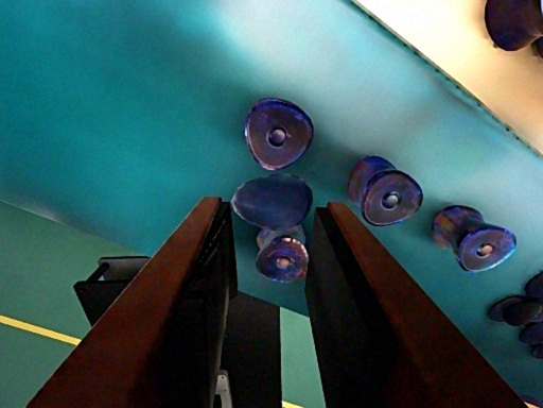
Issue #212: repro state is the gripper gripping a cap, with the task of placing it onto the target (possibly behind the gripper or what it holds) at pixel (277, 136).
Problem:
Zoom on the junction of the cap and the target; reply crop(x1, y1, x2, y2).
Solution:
crop(140, 20, 400, 280)
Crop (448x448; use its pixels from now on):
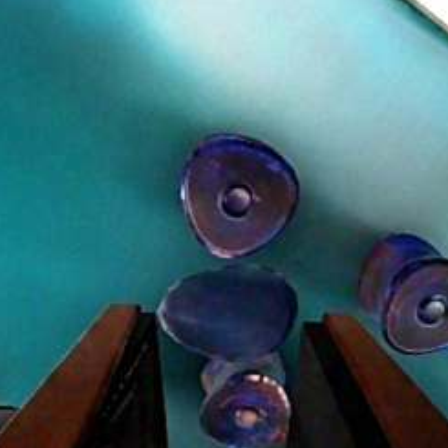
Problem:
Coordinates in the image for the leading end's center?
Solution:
(231, 314)
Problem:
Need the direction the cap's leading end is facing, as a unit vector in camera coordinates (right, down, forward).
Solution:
[0.00, -0.73, 0.69]
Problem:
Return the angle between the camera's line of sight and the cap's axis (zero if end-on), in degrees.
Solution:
46
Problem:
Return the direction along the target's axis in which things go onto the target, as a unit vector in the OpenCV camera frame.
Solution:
[0.00, -0.42, 0.91]
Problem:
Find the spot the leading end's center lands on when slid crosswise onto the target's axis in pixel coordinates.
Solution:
(243, 239)
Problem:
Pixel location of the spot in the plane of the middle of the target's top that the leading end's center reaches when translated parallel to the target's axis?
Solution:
(229, 256)
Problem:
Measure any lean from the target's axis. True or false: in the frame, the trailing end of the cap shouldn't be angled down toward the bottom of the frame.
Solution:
True
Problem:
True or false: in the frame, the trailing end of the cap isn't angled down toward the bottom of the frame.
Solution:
False
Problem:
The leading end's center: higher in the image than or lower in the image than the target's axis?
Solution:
lower
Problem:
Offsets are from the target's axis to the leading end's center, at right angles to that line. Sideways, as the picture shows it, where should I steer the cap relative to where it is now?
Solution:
Further right
